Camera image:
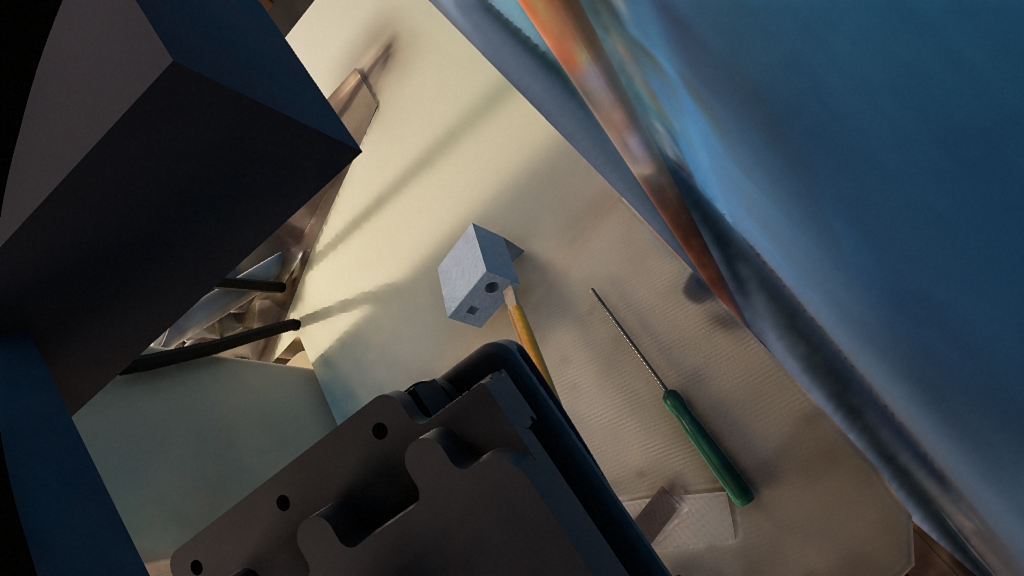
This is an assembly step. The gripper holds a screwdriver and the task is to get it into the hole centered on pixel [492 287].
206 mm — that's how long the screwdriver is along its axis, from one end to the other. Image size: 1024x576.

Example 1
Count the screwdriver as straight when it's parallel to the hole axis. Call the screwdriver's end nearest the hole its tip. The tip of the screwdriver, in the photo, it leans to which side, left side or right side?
left
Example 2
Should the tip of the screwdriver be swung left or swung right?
It should be swung right.
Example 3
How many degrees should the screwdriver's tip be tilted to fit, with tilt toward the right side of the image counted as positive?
4°
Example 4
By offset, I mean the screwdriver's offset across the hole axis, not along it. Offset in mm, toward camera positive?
-2 mm
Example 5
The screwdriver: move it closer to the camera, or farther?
Closer
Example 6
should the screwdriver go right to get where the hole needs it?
no
